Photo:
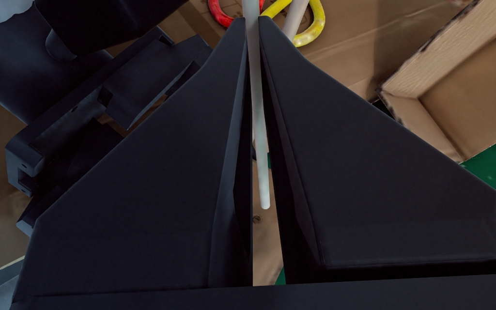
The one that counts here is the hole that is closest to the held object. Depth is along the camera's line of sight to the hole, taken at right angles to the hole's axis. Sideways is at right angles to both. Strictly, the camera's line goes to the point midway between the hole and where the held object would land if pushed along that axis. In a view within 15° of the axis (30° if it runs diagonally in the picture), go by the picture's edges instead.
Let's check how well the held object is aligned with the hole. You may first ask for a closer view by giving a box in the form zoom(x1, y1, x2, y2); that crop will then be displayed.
zoom(210, 160, 310, 260)
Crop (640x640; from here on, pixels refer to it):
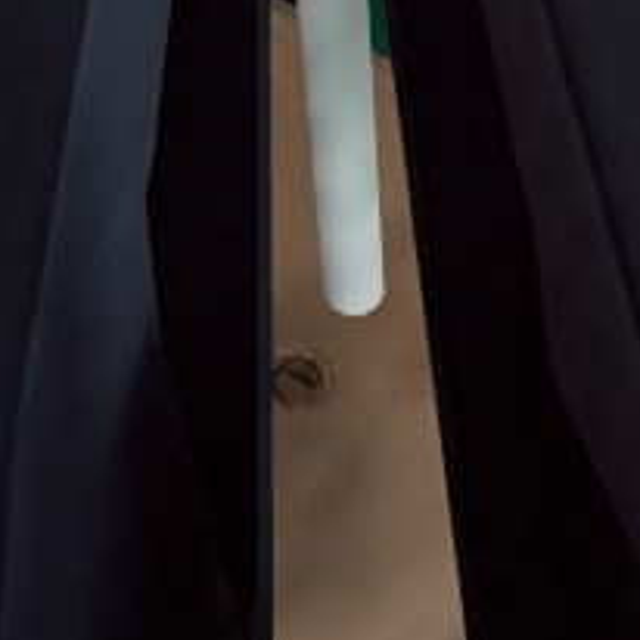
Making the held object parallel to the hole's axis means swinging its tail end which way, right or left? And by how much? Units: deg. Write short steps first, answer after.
Bottom at [354, 293]
30 mm back along its center line: [338, 79]
If it were straight, that would be at [455, 108]
The difference has a component of 116.2 px left
At about 14.64 px/mm, that's 116.2 / 14.64 = 7.9 mm
Its tail end leans asin(7.9 / 30) = 15° that way, so its bottom points right
Answer: right, 15 degrees
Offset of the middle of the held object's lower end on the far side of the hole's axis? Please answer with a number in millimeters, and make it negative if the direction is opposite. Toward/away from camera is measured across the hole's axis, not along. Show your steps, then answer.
Bottom at [354, 293], hole at [298, 377]
Gap along the axis ≈ 22.9 mm
Pushed straight in, it lands at [294, 402]
Its miss has a component of 23.8 px toward the camera
Scale that way ≈ 10.27 px/mm
Offset = 23.8 / 10.27 = 2.3 mm
Answer: -2.3
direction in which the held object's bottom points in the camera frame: [0.08, 0.61, 0.79]
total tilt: 16 degrees
